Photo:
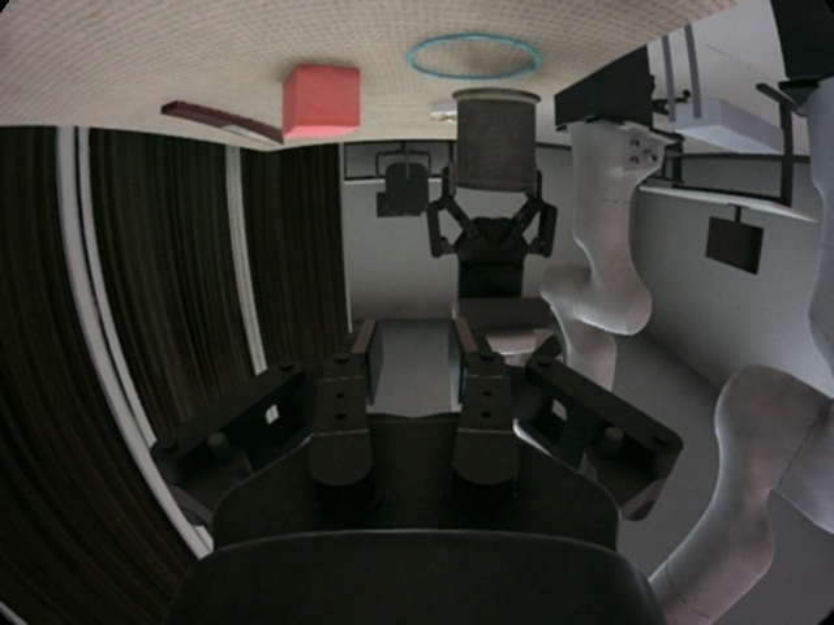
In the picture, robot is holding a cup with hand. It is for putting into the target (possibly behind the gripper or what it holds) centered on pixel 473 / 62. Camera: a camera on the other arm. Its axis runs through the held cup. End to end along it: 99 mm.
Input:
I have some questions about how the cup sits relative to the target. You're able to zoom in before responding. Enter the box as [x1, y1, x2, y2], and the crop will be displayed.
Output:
[350, 0, 680, 330]
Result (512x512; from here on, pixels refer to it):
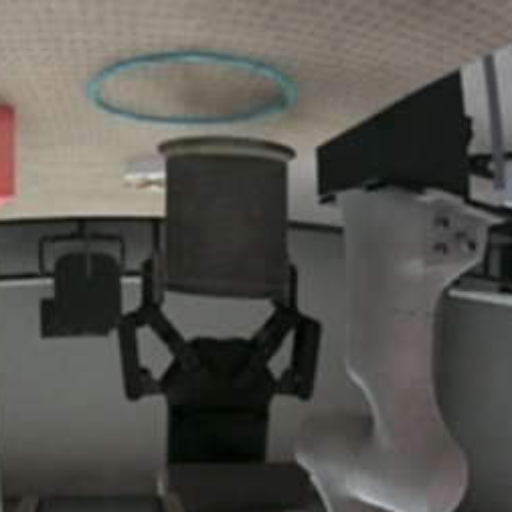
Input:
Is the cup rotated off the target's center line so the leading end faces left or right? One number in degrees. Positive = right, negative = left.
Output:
+1
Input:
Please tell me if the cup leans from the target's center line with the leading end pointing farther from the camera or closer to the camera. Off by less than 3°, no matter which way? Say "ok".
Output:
closer
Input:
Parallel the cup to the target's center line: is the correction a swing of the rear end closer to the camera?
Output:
yes
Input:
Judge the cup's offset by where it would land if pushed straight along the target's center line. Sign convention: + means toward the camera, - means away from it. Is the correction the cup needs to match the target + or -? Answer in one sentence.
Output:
The correction is +.
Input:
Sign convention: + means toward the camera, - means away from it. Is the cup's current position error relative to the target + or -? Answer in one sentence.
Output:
The error is -.
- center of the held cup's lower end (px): [226, 147]
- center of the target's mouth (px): [191, 97]
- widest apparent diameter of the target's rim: 194 px
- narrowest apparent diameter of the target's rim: 63 px
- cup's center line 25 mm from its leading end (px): [226, 183]
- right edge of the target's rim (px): [287, 100]
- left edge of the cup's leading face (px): [157, 145]
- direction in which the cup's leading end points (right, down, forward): [-0.01, -0.89, -0.45]
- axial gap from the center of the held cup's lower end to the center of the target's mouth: 32 mm
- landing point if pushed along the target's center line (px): [225, 103]
